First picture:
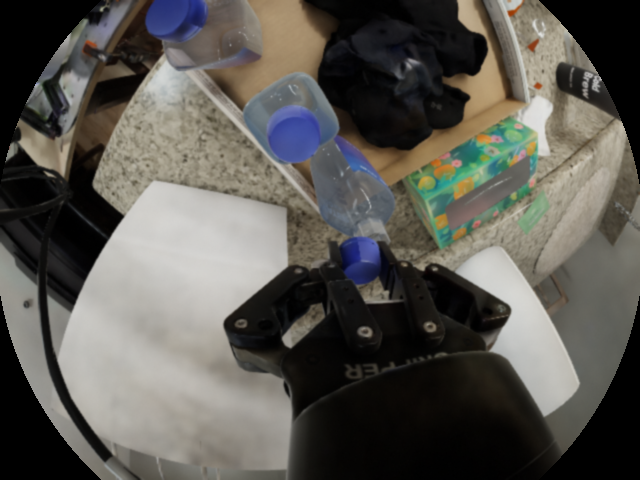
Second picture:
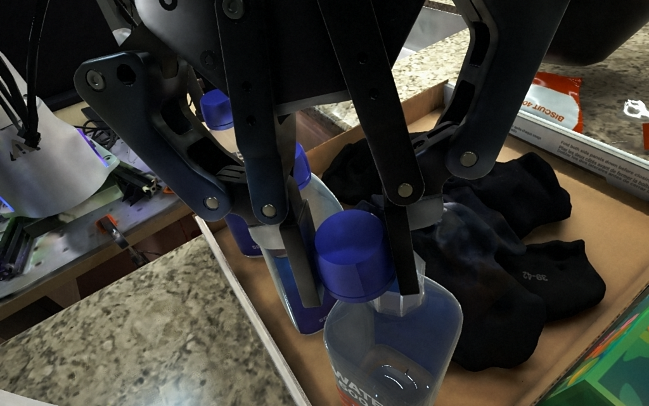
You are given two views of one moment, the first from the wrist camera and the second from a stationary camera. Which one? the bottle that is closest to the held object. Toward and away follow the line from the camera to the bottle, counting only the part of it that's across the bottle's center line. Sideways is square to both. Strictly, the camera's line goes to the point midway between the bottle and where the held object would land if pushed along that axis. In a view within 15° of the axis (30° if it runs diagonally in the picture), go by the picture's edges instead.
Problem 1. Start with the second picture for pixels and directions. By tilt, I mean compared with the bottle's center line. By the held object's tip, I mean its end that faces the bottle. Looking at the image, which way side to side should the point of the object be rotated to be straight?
Left
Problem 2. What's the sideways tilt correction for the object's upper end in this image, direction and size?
Right, 6°
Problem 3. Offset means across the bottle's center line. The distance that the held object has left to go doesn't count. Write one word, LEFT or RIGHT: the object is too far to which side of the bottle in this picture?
LEFT
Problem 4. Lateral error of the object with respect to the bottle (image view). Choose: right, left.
Left
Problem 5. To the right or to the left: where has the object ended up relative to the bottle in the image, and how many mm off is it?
To the left, 14.4 mm
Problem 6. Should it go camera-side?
No.
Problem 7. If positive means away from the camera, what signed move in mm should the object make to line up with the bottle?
+2.4 mm
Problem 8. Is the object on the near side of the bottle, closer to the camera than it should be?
Yes
